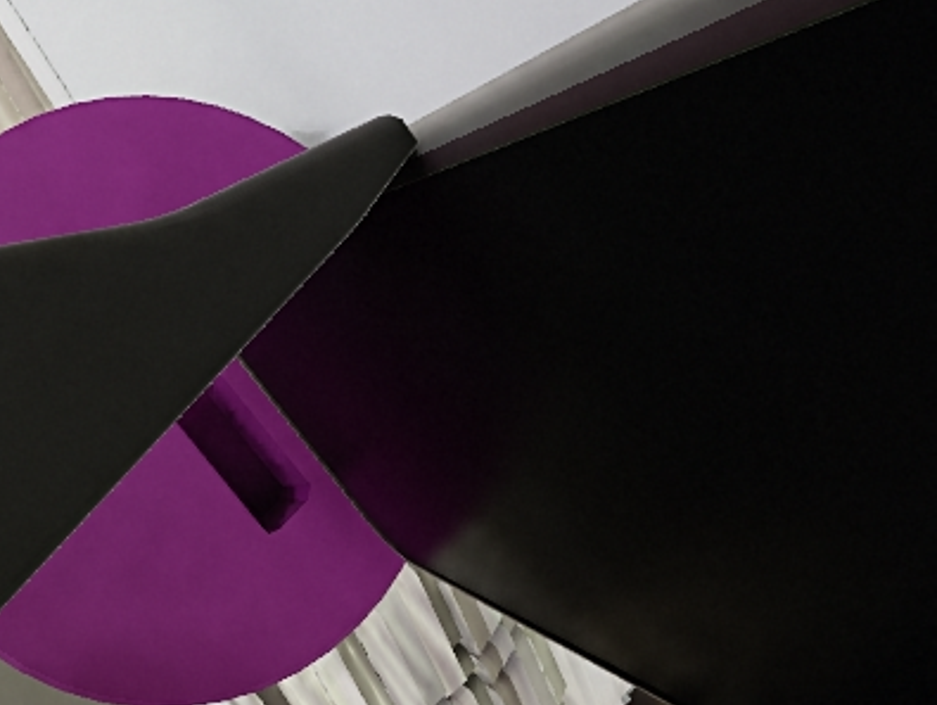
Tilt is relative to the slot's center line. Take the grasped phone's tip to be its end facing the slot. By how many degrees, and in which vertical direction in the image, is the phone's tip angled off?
7° up
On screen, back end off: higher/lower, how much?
Lower, 7°
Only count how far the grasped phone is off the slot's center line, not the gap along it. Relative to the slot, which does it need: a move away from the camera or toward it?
toward
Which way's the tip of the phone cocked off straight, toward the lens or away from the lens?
Away
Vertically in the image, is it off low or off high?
Low
